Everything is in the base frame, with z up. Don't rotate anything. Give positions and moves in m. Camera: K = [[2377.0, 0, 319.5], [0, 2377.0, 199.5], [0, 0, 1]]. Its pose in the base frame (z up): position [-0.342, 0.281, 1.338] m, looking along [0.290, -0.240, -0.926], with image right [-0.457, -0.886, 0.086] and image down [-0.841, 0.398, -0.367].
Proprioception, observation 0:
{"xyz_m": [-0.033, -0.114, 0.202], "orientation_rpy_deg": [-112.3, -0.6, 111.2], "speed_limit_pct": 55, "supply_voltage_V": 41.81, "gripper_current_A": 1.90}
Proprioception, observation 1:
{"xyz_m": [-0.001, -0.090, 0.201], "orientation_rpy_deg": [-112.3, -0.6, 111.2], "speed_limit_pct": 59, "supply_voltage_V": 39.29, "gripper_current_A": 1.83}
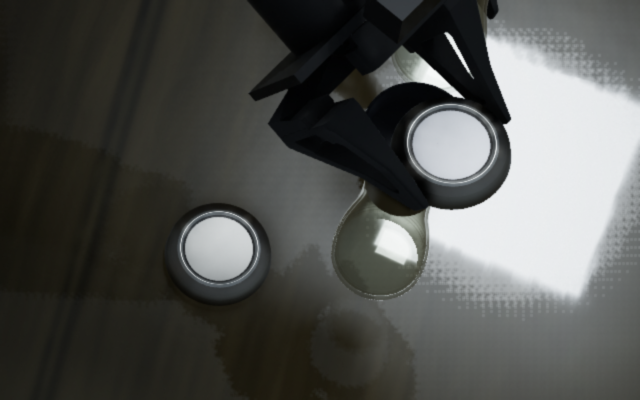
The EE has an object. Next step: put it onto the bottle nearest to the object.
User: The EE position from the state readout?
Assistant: [-0.001, -0.090, 0.201]

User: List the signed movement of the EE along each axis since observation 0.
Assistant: [0.032, 0.024, -0.001]
